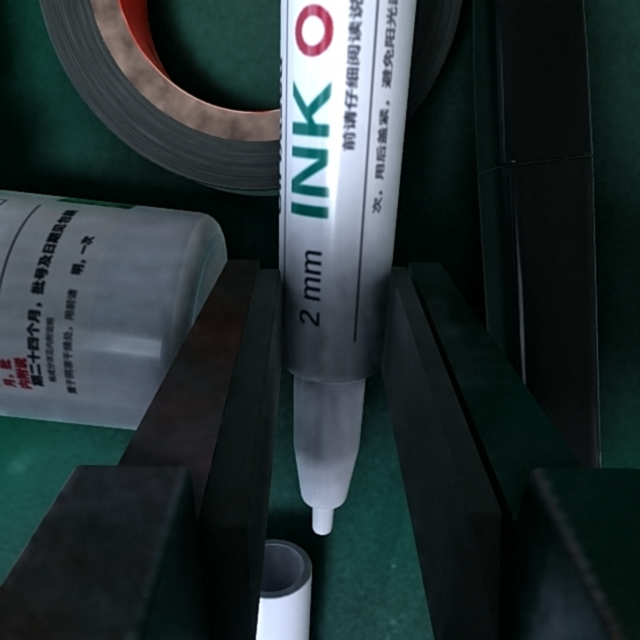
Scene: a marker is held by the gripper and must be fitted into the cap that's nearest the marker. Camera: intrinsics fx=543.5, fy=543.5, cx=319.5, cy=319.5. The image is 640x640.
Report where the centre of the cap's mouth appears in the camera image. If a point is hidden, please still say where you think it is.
[271, 566]

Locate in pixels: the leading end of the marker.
[322, 532]

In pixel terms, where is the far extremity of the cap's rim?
[273, 544]

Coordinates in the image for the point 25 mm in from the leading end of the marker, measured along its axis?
[328, 402]

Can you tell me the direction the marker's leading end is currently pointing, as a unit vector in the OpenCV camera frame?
[-0.04, 0.92, 0.39]

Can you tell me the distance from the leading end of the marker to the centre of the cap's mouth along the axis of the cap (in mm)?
13

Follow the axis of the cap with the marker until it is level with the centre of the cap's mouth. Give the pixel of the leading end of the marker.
[319, 593]

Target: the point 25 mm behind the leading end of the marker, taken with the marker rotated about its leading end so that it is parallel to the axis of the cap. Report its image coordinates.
[327, 396]

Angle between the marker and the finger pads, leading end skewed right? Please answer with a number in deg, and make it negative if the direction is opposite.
-1

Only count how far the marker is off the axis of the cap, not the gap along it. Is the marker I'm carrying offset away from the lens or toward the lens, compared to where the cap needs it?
It's offset toward the lens.

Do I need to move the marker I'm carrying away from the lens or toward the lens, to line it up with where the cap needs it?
I need to move it away from the lens.

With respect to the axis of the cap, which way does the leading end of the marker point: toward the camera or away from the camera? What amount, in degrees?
4° away

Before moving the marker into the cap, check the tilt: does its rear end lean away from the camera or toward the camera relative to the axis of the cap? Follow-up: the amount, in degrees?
4° toward
